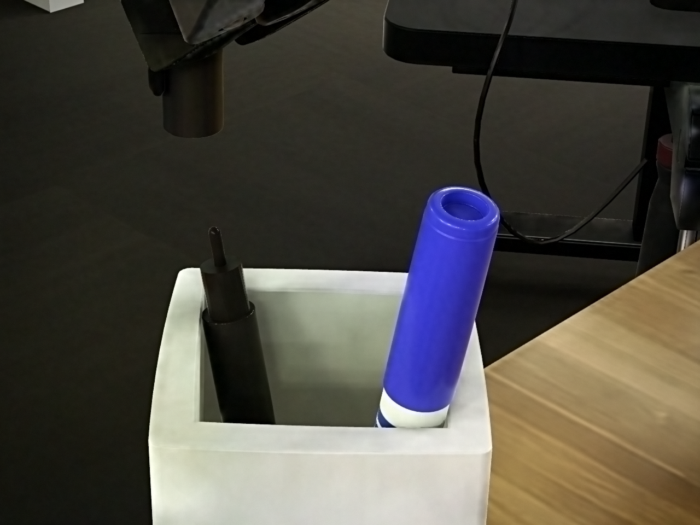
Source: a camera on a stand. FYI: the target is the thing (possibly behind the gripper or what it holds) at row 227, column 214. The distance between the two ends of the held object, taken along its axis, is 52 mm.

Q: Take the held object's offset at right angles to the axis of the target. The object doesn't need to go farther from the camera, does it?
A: Yes, it does.
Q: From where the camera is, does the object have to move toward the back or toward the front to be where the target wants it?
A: back
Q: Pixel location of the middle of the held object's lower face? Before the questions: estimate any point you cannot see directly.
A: (193, 126)
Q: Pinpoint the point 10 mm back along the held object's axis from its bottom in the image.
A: (192, 81)
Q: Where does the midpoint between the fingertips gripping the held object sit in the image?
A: (197, 8)
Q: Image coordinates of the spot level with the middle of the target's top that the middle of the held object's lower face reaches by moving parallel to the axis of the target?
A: (195, 231)
